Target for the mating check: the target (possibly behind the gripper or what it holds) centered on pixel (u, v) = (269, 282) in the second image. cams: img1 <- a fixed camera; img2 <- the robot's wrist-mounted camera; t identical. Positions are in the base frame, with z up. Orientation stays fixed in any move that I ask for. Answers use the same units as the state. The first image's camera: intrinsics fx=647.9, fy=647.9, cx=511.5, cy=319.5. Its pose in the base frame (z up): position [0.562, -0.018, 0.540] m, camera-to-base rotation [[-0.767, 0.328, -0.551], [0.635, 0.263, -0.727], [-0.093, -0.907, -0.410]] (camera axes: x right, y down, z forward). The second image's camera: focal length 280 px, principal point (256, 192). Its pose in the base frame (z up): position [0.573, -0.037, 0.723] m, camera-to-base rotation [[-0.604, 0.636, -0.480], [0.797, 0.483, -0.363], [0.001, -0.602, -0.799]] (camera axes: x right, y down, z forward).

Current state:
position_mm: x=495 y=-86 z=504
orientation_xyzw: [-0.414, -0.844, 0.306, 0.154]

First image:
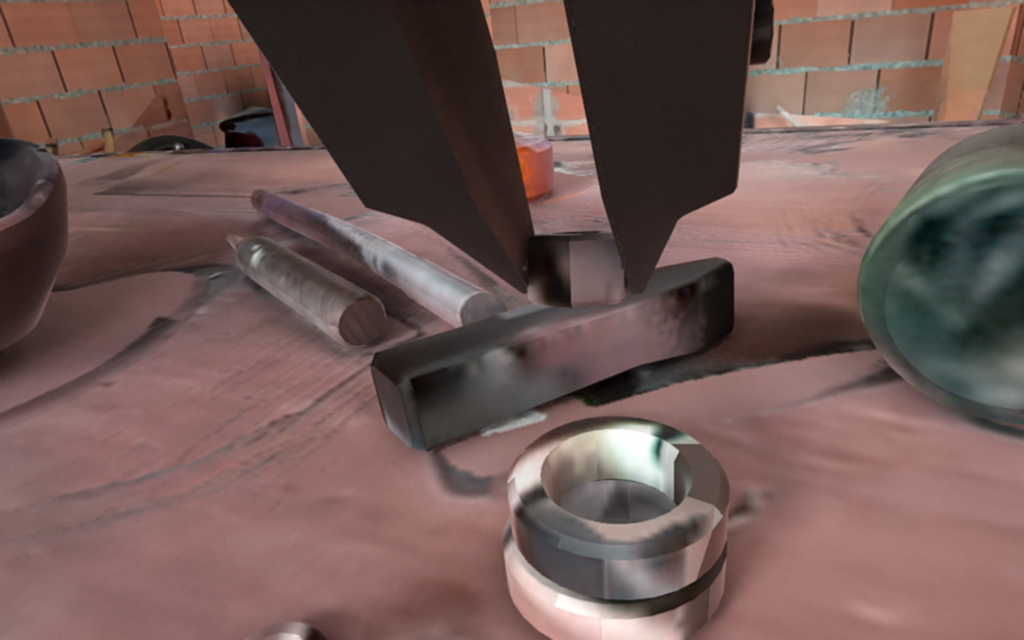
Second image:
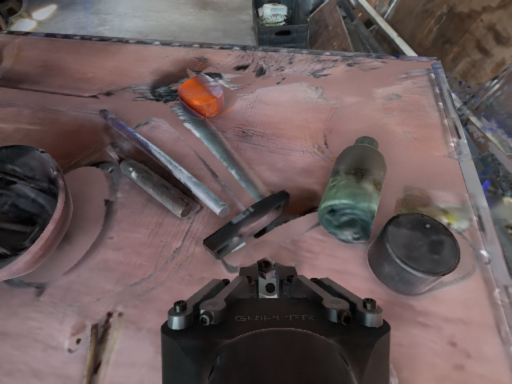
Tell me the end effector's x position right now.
495

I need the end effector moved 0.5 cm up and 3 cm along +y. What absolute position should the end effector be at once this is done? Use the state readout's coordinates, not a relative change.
x=495 y=-56 z=509

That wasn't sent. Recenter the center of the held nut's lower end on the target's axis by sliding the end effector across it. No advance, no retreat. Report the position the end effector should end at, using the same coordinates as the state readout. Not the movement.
x=490 y=-85 z=504
